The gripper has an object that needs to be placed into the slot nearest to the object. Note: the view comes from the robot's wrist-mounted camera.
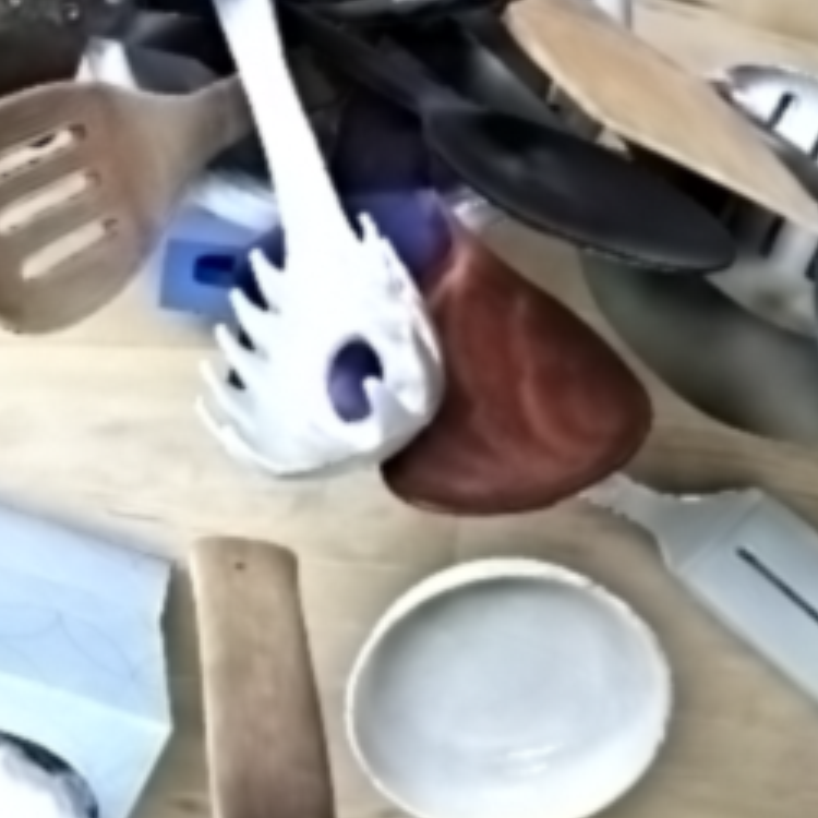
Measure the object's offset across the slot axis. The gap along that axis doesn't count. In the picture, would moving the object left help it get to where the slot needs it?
No
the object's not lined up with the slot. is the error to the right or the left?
to the left
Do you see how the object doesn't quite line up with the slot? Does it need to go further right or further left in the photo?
It needs to go further right.
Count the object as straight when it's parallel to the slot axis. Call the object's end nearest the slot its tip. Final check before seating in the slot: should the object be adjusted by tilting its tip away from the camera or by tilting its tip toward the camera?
It should be adjusted by tilting its tip 8.3° toward the camera.
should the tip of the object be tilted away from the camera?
no
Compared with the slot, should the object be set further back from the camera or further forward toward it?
Further forward
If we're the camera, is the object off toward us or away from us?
away from us
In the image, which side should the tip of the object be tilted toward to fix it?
Right
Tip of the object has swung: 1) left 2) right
1
